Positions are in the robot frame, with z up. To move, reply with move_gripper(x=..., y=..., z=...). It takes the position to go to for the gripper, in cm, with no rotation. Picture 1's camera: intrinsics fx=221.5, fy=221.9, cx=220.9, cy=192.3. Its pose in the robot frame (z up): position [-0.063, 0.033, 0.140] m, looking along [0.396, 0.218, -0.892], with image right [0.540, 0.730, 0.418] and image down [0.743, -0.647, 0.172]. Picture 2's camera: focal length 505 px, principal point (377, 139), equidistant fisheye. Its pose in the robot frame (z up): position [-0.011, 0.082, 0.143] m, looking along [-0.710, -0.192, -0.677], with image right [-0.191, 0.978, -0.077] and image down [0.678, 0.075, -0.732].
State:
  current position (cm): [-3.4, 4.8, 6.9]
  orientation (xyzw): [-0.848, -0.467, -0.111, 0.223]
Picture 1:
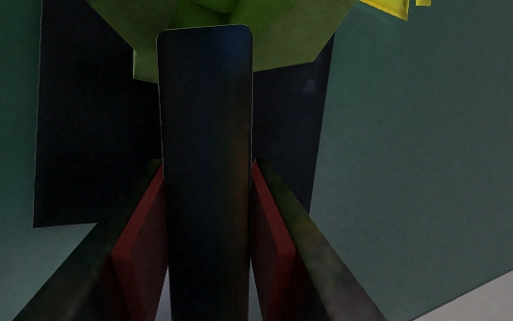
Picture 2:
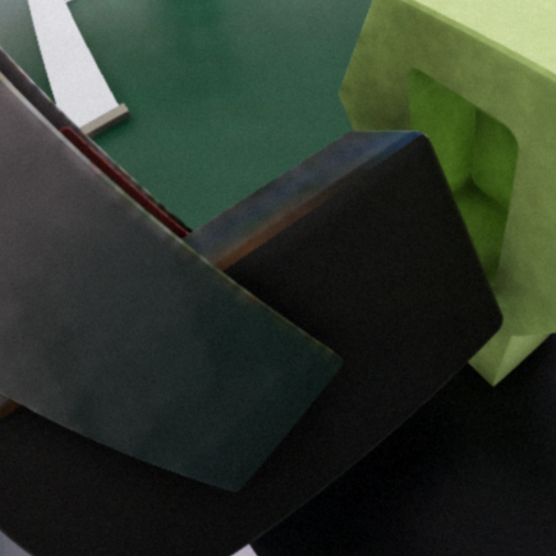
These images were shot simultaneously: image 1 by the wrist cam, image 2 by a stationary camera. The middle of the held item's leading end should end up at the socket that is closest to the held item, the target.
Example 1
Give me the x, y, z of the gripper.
[-3.4, 4.8, 6.9]
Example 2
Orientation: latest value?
[-0.848, -0.467, -0.111, 0.223]
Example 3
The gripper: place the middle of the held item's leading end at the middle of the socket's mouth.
move_gripper(x=-4.0, y=5.1, z=7.3)
